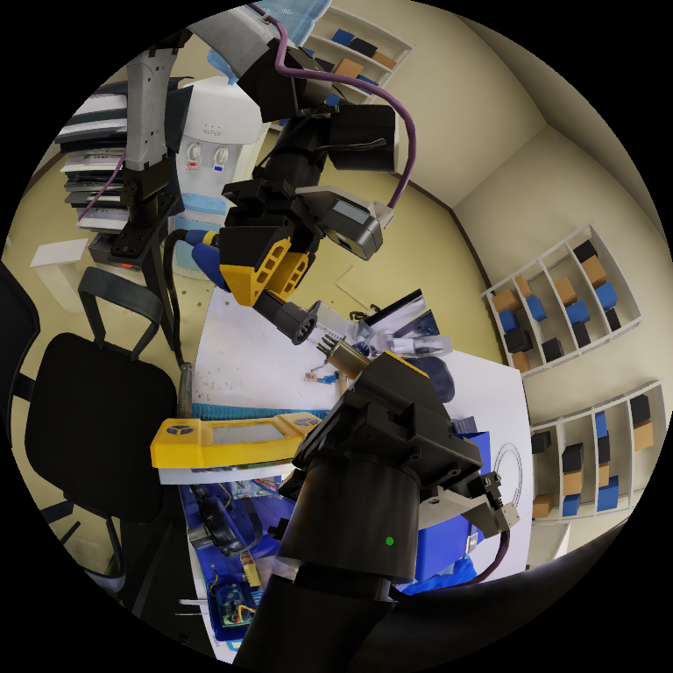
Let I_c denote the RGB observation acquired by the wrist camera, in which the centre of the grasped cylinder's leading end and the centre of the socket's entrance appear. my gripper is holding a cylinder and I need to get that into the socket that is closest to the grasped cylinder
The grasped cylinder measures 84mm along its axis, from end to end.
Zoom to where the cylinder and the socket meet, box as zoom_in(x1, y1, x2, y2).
zoom_in(280, 290, 380, 390)
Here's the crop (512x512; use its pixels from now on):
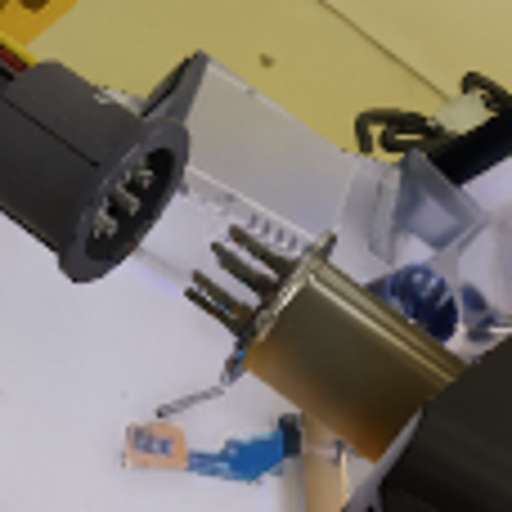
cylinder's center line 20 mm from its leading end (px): (314, 335)
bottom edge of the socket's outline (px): (91, 261)
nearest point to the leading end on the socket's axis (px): (205, 259)

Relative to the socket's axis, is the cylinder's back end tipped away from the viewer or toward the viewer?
away

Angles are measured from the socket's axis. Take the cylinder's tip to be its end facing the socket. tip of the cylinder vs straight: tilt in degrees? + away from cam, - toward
-5.3°
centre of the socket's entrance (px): (131, 206)
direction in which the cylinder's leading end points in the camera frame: [-0.80, -0.58, 0.13]
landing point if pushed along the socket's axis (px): (136, 205)
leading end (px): (209, 258)

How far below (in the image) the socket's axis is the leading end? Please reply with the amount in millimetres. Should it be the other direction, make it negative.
-0.5

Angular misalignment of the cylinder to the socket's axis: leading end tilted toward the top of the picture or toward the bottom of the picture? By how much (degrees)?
0.7 degrees up
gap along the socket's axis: 14.7 mm
